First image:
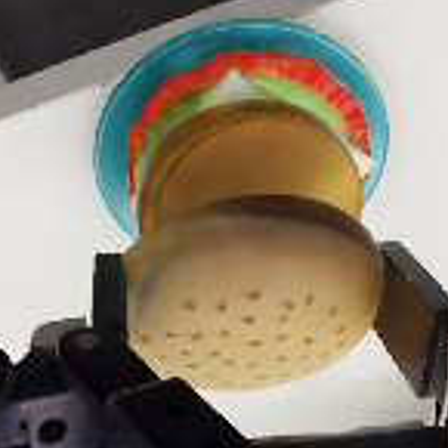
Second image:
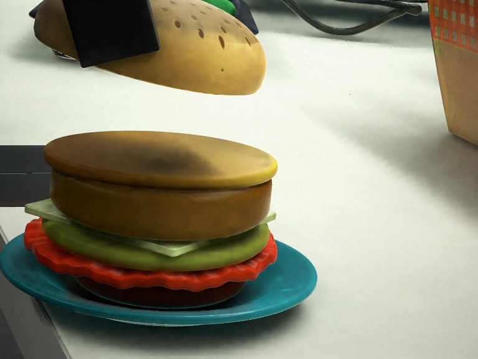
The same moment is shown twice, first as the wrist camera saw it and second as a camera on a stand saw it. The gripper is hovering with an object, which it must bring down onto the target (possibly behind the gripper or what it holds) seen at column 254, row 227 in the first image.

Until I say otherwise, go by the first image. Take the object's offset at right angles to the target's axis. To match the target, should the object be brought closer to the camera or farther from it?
Farther
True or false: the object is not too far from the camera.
True
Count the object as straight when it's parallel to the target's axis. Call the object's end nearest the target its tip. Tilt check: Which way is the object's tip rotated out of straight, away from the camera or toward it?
The tip is rotated 10.0° toward the camera.
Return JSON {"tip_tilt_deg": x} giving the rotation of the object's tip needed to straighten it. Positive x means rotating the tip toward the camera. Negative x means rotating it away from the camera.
{"tip_tilt_deg": -10.0}
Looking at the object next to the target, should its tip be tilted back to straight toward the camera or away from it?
Its tip should be tilted back away from the camera.
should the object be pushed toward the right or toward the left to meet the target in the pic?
toward the right
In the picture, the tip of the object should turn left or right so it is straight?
left
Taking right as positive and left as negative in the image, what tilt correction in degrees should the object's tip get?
-2.0°
